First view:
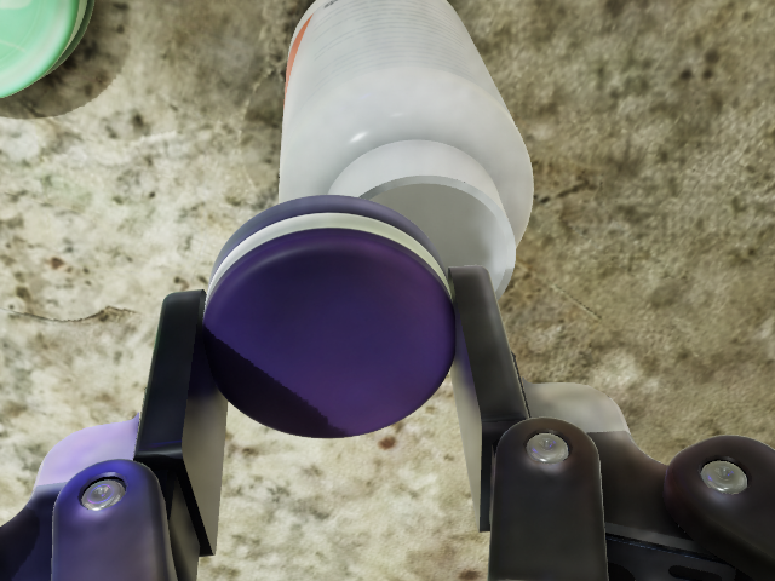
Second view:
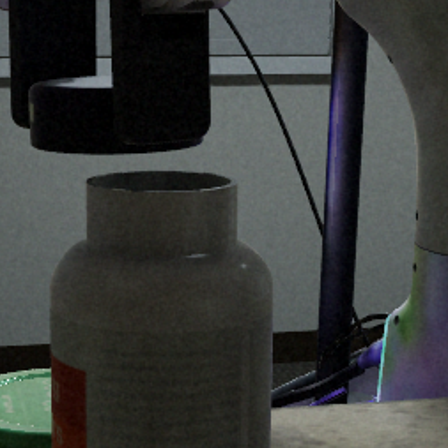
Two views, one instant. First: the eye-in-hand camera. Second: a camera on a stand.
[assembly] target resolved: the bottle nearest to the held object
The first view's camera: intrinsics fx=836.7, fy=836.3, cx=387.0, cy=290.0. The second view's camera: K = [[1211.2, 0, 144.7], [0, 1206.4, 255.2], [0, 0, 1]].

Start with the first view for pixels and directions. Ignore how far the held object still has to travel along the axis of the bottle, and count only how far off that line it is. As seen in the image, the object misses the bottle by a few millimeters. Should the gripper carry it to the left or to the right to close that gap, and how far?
To the right, 16.1 mm
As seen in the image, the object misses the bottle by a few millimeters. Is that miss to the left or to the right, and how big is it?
To the left, 16.1 mm
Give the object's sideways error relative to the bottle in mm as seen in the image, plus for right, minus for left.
-16.1 mm
